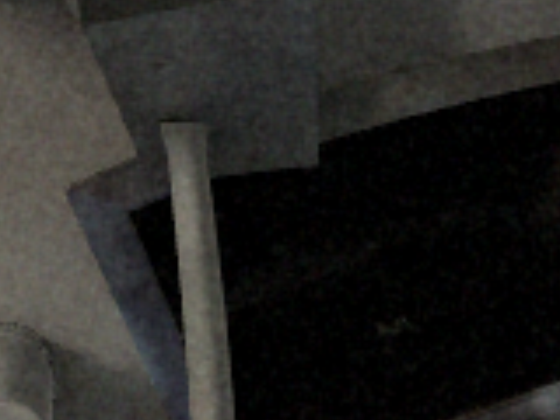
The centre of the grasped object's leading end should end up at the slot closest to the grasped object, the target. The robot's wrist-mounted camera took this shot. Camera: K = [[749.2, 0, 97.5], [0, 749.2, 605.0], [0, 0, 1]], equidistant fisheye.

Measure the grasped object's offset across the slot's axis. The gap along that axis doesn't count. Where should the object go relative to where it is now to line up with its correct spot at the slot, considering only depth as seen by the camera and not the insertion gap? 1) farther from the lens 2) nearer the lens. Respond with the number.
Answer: 1
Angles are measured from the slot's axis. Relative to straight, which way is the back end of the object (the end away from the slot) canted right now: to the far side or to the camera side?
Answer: Camera side
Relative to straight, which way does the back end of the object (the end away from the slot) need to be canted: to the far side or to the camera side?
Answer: Far side
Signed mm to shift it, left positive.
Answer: 1.7 mm
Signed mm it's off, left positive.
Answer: -1.7 mm
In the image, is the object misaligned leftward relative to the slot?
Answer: No
